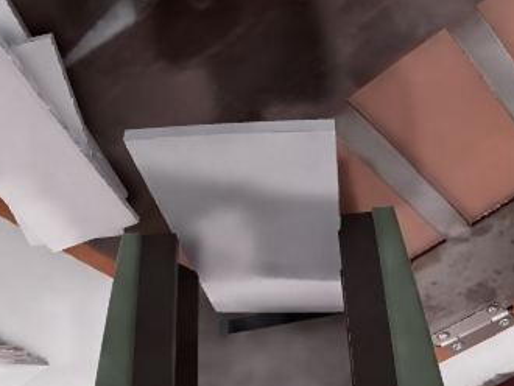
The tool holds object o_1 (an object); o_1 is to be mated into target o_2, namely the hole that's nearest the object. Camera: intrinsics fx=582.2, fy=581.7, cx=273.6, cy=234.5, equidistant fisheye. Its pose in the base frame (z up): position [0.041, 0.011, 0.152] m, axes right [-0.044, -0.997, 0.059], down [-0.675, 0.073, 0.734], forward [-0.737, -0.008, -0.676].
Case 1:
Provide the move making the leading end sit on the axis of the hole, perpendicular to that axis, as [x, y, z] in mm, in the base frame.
[0.5, -2.5, -0.4]

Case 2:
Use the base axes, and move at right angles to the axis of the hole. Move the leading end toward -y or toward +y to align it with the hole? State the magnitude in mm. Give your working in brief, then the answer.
Move to the right ≈ 2.6 mm, along [0.19, -0.95, -0.24]
Move away from the viewer ≈ -0.2 mm, along [-0.04, 0.23, -0.97]
y: 2.6 × -0.95 + -0.2 × 0.23 = -2.5 mm
Answer: -y, 2.5 mm

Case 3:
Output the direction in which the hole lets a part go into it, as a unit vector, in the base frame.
[-0.98, -0.19, 0.00]

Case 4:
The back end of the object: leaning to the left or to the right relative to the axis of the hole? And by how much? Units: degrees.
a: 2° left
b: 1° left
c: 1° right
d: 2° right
d

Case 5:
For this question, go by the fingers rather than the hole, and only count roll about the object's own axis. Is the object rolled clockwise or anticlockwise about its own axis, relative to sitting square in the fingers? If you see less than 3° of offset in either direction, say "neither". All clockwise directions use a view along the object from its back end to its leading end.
Clockwise

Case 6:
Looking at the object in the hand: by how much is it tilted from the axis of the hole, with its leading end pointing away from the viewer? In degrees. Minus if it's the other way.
13

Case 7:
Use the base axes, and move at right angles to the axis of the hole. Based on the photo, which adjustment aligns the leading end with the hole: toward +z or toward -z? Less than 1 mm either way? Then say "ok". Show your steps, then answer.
Move to the right ≈ 2.6 mm, along [0.19, -0.95, -0.24]
Move away from the viewer ≈ -0.2 mm, along [-0.04, 0.23, -0.97]
z: 2.6 × -0.24 + -0.2 × -0.97 = -0.4 mm
Answer: ok

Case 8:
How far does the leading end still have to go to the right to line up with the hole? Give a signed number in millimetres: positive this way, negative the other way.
2.6

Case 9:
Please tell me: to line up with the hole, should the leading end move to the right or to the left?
Right

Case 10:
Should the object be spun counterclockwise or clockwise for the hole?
Counterclockwise

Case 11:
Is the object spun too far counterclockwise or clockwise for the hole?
Clockwise
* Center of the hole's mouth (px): (292, 315)
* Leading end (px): (279, 308)
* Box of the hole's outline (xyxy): [227, 295, 359, 334]
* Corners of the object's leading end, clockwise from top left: (217, 304), (343, 304), (343, 312), (216, 312)
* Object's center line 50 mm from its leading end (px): (249, 210)
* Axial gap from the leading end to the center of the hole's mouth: 5.0 mm
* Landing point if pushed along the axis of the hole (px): (283, 318)
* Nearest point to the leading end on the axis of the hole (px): (288, 305)
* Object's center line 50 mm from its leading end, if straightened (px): (225, 175)
